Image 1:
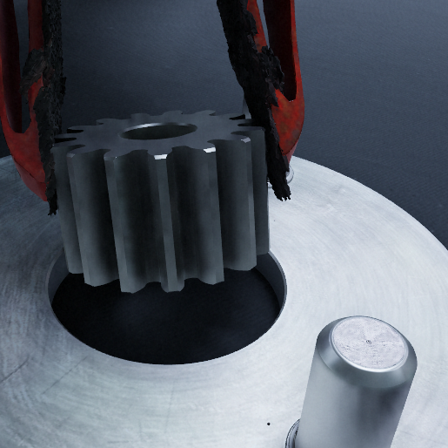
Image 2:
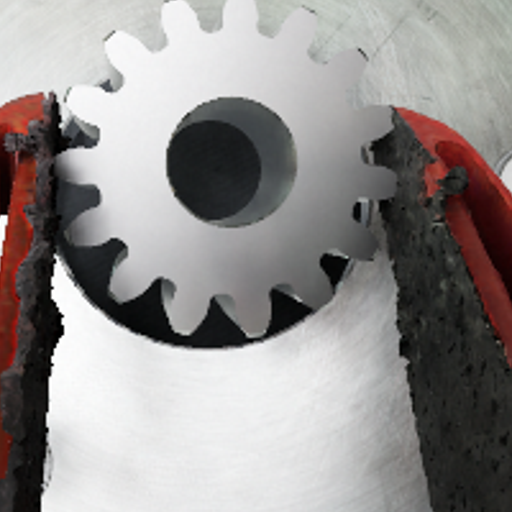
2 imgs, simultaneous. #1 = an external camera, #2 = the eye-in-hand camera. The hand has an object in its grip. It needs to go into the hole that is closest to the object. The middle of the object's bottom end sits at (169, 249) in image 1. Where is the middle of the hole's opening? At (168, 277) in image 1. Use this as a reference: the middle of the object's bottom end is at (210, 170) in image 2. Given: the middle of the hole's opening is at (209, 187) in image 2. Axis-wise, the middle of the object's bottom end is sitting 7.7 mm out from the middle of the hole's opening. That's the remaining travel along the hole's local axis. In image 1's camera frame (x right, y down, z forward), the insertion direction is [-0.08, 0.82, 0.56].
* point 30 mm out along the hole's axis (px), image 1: (172, 153)
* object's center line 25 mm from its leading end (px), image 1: (157, 131)
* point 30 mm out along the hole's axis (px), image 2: (212, 120)
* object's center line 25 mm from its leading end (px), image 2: (231, 161)
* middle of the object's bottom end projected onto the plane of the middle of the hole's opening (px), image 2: (209, 184)
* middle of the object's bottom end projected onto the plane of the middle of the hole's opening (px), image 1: (168, 278)
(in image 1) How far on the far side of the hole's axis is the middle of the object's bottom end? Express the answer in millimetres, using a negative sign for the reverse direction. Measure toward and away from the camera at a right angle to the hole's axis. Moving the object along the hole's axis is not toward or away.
0
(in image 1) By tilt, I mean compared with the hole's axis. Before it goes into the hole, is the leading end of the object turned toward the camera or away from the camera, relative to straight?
toward
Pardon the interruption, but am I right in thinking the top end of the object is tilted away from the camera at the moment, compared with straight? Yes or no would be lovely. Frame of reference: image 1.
Yes
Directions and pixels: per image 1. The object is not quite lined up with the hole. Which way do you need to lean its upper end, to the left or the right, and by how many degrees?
To the right, 7°
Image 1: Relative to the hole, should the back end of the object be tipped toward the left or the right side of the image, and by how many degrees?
Toward the right side, 7 degrees
